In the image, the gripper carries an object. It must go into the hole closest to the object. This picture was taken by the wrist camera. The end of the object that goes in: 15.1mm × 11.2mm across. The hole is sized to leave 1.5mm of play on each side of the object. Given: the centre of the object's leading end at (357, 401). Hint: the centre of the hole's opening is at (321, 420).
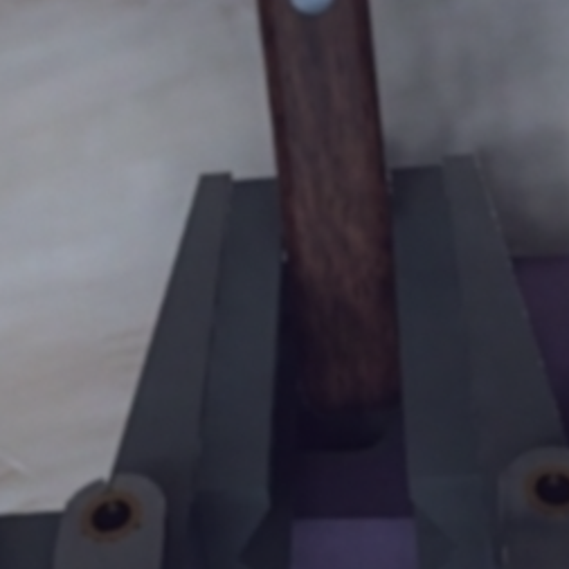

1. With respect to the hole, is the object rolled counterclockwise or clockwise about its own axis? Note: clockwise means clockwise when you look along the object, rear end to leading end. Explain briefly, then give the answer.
Across its leading end, its midline runs from (308, 406) to (405, 396)
Matched to the hole, that would run from (309, 402) to (405, 399)
So it's rolled about 7° counterclockwise
=> counterclockwise

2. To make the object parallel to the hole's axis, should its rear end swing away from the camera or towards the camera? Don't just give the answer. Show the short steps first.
If it were straight, the object would be seen about 56° from end-on
It's seen about 54° from end-on
Its rear end leans 56 - 54 = 2° towards the camera, so its leading end points away from the camera
=> away
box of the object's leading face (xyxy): [308, 379, 405, 424]
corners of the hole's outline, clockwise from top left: (264, 392), (388, 389), (383, 451), (250, 453)
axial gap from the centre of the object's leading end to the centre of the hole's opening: 0.9 mm
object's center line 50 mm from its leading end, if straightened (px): (324, 69)
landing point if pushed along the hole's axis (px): (357, 406)
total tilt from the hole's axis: 2°
